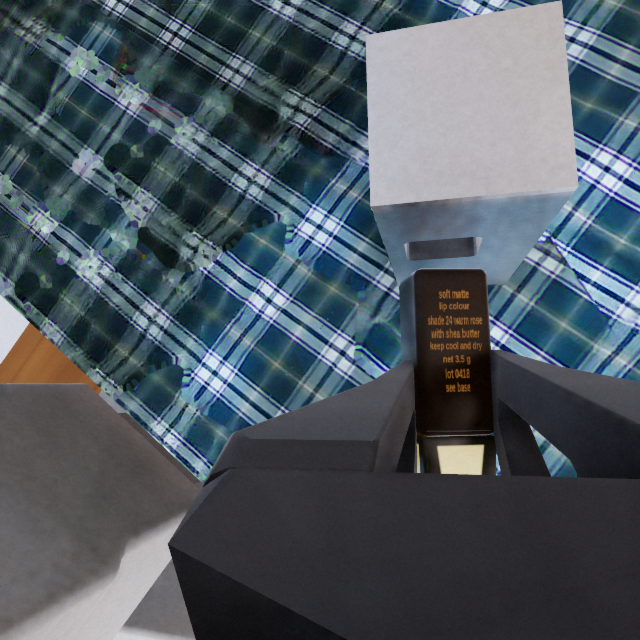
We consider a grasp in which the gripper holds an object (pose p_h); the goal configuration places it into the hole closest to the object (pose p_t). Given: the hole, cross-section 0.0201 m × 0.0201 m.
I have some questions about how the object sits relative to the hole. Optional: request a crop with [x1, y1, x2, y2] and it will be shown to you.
[240, 130, 600, 490]
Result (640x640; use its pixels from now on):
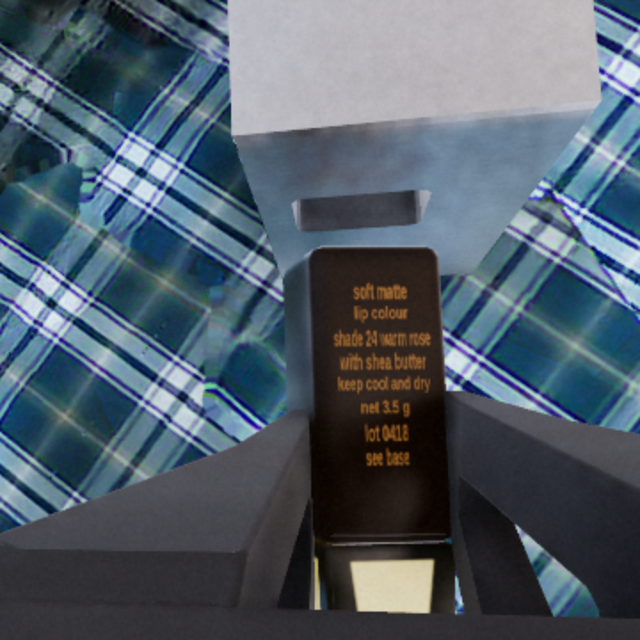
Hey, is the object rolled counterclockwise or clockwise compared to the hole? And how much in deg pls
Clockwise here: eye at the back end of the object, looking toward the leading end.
Clockwise, 17.0°
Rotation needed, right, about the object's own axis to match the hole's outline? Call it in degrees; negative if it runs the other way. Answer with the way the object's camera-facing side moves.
-17.0
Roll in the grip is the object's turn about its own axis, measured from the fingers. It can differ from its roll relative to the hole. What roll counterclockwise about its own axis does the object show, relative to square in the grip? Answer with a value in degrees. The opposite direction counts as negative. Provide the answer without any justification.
-15.8
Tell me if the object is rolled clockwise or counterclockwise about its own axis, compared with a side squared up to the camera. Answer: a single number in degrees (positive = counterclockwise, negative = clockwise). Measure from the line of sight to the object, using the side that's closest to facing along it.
-18.5
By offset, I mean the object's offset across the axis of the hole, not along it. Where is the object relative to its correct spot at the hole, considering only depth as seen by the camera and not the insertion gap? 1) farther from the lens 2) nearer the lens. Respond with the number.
2
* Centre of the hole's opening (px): [359, 212]
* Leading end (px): [355, 257]
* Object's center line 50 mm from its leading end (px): [371, 593]
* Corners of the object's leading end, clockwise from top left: [280, 269], [311, 243], [441, 243], [393, 269]
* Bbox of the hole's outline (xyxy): [291, 188, 432, 232]
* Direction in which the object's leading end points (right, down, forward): [-0.02, -0.99, 0.11]
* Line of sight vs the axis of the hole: 74.6°
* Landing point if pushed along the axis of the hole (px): [353, 207]
